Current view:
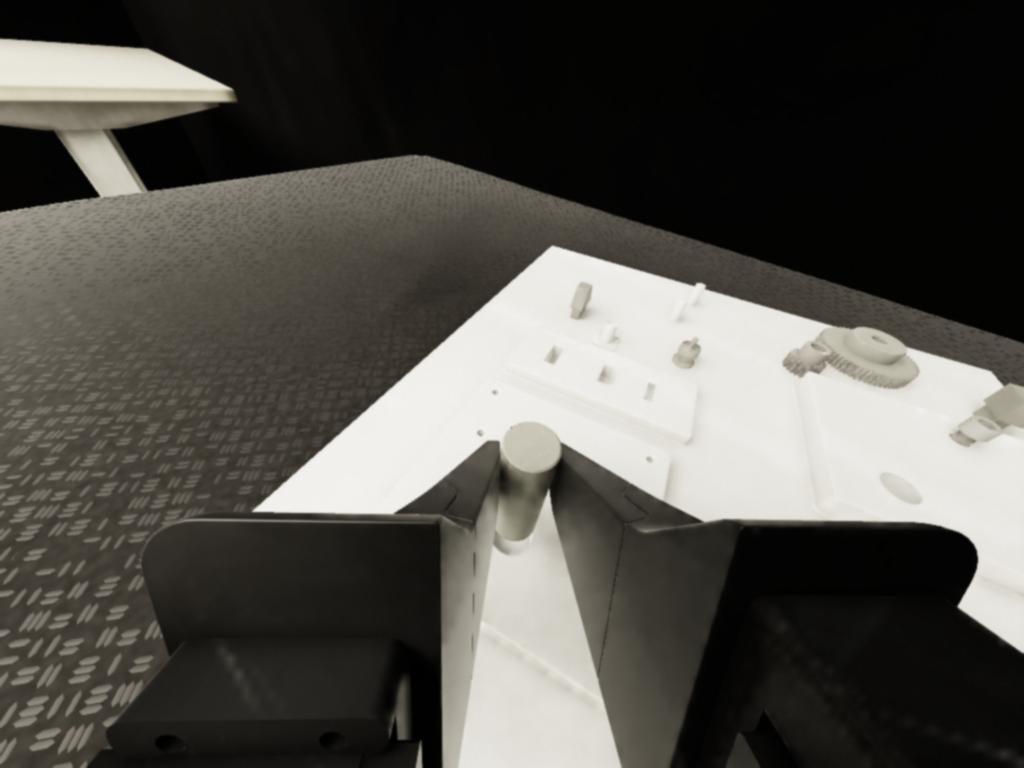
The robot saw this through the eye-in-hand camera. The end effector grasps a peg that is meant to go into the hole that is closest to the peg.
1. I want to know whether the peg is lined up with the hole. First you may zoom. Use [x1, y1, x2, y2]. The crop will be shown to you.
[390, 380, 610, 600]
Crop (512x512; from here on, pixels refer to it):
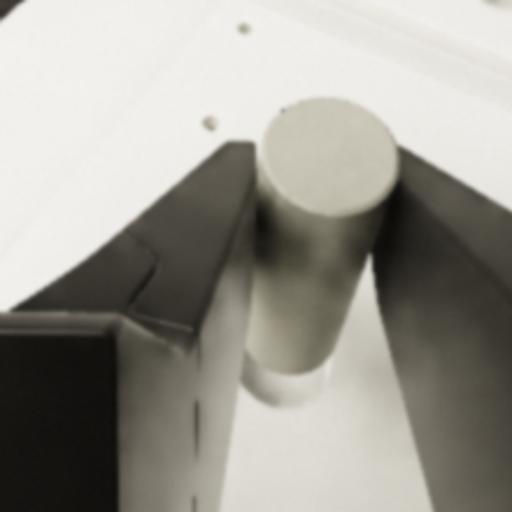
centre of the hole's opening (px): (283, 355)
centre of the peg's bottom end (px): (289, 324)
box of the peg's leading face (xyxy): [238, 276, 339, 377]
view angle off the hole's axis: 21.5°
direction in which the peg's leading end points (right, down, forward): [-0.09, 0.69, 0.72]
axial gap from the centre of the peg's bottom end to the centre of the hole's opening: 18.3 mm
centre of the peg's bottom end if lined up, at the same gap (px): (292, 311)
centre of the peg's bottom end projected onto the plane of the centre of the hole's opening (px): (279, 367)
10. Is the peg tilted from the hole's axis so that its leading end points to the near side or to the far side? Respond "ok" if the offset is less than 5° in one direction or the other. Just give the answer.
ok
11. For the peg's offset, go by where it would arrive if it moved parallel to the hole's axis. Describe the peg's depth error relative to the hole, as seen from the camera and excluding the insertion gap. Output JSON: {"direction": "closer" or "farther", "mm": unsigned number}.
{"direction": "closer", "mm": 2.1}
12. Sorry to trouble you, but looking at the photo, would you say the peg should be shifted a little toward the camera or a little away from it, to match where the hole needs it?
away
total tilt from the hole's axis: 1.0°
